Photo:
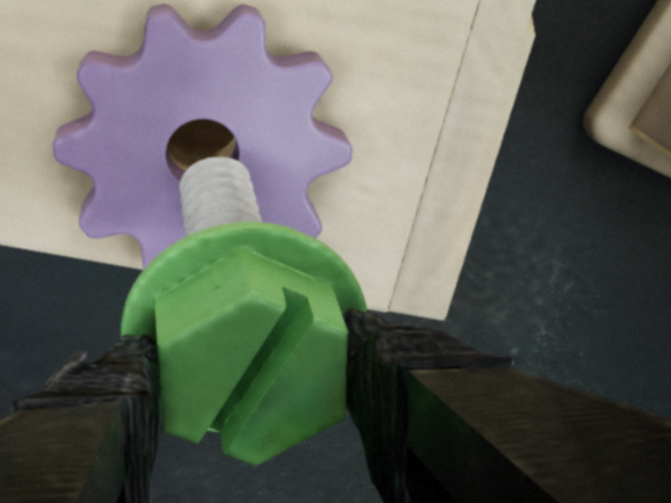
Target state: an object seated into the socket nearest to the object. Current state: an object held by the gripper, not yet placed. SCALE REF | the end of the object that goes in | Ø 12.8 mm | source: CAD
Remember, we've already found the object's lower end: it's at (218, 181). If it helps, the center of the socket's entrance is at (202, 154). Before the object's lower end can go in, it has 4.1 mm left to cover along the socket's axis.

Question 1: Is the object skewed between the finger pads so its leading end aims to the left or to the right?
Left
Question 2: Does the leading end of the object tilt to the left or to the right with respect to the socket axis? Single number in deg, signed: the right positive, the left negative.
-1
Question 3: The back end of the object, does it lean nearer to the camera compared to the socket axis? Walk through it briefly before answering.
Leading end at (218, 181)
50 mm back along its center line: (251, 342)
If it were straight, that would be at (238, 306)
The difference has a component of 39.2 px further from the camera
At about 6.61 px/mm, that's 39.2 / 6.61 = 5.9 mm
Its back end leans asin(5.9 / 50) = 7° that way, so its leading end points nearer to the camera
=> No
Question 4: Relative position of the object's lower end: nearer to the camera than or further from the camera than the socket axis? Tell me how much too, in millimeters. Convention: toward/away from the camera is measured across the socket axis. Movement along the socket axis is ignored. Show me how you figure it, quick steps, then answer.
Leading end at (218, 181), socket at (202, 154)
Gap along the axis ≈ 4.1 mm
Pushed straight in, it lands at (217, 173)
Its miss has a component of 20.7 px further from the camera
Scale that way ≈ 5.22 px/mm
Offset = 20.7 / 5.22 = 4.0 mm
=> Further, 4.0 mm
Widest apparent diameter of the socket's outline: 73 px
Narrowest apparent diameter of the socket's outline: 69 px
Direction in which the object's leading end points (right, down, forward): [-0.02, -0.45, 0.89]
